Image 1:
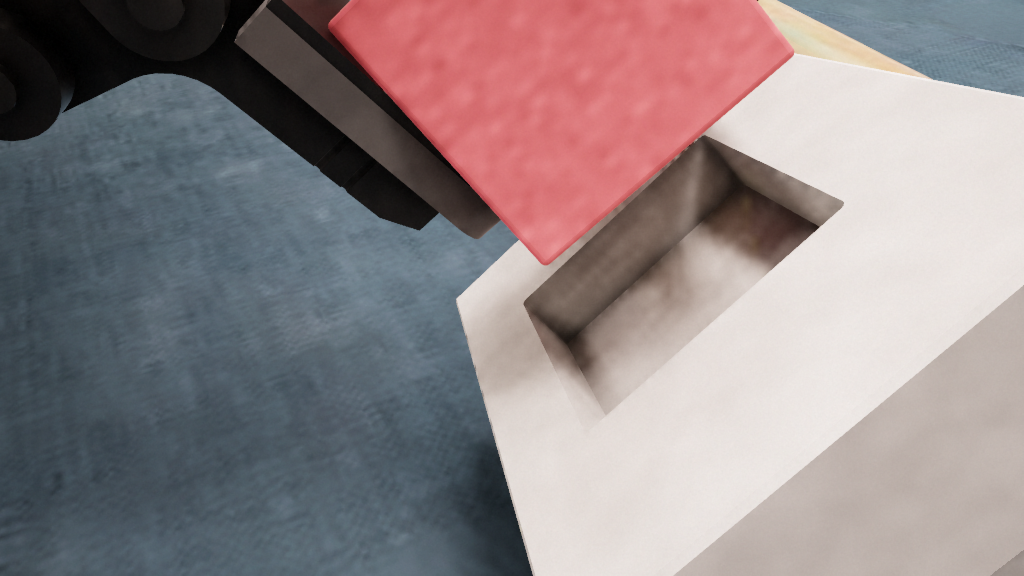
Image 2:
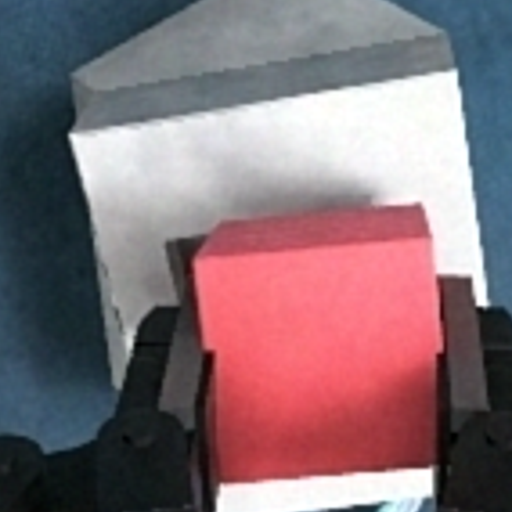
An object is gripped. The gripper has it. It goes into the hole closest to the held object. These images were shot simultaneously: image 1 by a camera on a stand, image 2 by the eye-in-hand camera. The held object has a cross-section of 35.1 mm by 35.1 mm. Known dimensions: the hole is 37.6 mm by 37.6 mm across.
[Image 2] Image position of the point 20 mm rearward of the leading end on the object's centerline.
(326, 339)

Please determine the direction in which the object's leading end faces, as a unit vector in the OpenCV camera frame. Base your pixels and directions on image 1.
[0.67, 0.72, 0.19]

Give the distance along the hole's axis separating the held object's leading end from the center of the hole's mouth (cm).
1.04

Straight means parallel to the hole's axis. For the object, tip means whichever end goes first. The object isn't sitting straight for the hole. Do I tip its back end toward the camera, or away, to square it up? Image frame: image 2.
Away

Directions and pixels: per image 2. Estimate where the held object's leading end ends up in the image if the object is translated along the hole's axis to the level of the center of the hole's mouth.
(331, 287)

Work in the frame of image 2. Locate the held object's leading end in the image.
(330, 312)

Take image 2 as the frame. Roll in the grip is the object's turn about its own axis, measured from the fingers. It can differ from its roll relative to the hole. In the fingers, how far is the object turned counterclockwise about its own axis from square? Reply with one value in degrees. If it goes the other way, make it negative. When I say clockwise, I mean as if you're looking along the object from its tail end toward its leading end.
5.8

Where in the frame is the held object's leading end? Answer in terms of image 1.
(643, 150)

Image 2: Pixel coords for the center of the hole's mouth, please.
(286, 319)

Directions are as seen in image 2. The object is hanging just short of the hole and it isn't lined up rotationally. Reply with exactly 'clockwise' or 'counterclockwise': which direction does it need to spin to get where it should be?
counterclockwise

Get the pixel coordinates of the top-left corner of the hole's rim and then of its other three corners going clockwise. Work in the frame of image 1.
(522, 302), (703, 134), (847, 203), (585, 433)

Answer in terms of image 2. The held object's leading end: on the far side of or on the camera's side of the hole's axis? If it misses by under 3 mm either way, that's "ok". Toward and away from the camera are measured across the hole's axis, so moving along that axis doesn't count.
camera's side

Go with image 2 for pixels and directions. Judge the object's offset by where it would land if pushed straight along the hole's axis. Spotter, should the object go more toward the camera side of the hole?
No

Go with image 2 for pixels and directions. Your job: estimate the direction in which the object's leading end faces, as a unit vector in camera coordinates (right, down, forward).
[0.04, -0.22, 0.97]

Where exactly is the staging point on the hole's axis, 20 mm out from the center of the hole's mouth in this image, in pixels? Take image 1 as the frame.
(555, 156)

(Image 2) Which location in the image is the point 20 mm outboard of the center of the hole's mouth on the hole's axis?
(281, 371)

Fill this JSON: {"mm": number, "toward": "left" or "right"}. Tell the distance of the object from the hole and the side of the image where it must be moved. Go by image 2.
{"mm": 7.5, "toward": "left"}

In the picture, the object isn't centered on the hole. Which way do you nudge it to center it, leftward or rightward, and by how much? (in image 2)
Leftward, 7.5 mm

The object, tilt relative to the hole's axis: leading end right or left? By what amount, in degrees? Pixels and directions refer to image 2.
1.4° right

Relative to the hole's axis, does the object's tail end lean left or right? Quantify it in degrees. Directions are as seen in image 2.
1.4° left

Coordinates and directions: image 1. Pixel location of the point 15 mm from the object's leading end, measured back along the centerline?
(568, 61)

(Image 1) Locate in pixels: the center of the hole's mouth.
(653, 262)

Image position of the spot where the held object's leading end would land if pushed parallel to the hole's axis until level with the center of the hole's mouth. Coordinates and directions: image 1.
(689, 204)
